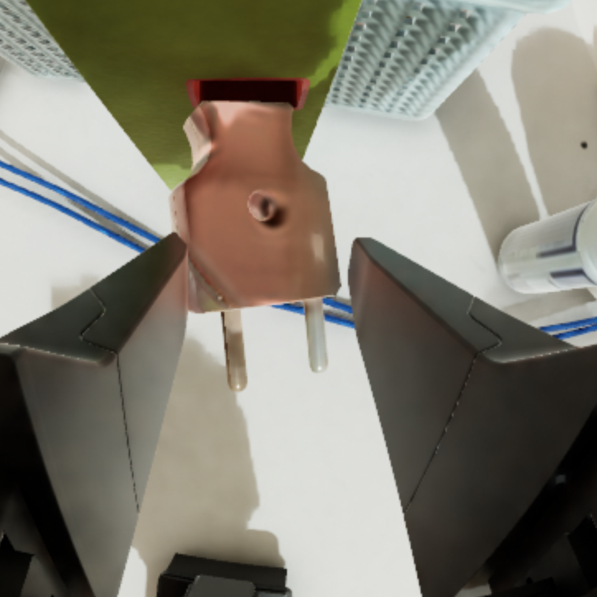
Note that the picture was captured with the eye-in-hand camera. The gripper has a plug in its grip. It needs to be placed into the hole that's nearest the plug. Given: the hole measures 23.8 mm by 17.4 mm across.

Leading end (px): x=236, y=111
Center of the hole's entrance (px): x=247, y=95
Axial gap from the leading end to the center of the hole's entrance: 3.7 mm
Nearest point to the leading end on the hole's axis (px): x=247, y=111
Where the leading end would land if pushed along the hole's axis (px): x=236, y=95

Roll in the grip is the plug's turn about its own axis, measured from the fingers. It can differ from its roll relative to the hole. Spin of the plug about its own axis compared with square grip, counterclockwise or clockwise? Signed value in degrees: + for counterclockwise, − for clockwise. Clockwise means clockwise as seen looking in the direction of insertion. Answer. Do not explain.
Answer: -17

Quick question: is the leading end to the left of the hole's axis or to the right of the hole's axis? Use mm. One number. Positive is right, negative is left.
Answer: -2.6

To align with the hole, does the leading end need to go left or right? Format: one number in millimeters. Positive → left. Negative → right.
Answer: -2.6

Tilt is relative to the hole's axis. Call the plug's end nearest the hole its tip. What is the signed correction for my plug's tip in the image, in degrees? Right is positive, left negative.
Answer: 7°

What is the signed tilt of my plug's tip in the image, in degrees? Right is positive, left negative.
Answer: -7°

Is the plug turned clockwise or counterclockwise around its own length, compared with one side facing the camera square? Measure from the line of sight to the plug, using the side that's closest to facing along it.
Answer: Clockwise

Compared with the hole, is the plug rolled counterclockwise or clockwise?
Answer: Clockwise

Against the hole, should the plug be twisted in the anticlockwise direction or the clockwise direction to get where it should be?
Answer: anticlockwise

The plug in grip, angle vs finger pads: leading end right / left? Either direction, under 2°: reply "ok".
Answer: Left
